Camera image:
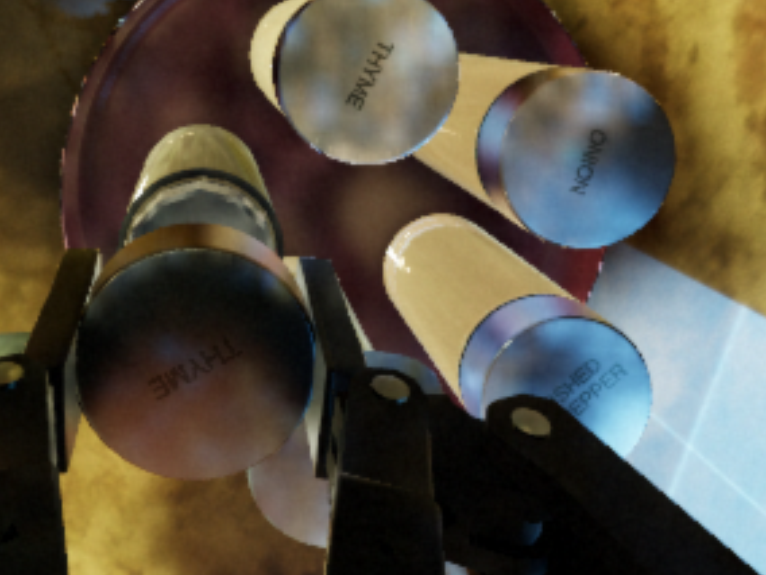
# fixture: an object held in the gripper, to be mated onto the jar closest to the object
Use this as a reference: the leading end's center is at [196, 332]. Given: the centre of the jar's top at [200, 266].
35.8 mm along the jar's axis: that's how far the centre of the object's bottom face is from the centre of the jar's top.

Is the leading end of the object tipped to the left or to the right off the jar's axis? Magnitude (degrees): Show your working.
Leading end at [196, 332]
10 mm back along its center line: [194, 358]
If it were straight, that would be at [195, 357]
The difference has a component of 1.0 px to the left
At about 5.65 px/mm, that's 1.0 / 5.65 = 0.2 mm
Its tail end leans asin(0.2 / 10) = 1° that way, so its leading end points to the right
So: 1° right
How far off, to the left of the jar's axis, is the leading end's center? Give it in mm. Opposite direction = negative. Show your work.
Leading end at [196, 332], jar at [200, 266]
Gap along the axis ≈ 35.8 mm
Pushed straight on, it lands at [196, 265]
Its miss has a component of 4.0 px to the left
Scale that way ≈ 4.12 px/mm
Offset = 4.0 / 4.12 = 1.0 mm
So: +1.0
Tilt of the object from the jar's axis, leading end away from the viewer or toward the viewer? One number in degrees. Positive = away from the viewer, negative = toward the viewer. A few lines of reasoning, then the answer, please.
Leading end at [196, 332]
10 mm back along its center line: [194, 358]
If it were straight, that would be at [195, 357]
The difference has a component of 0.9 px away from the viewer
At about 5.44 px/mm, that's 0.9 / 5.44 = 0.2 mm
Its tail end leans asin(0.2 / 10) = 1° that way, so its leading end points toward the viewer
So: -1
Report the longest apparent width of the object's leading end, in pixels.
226
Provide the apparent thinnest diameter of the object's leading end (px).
216
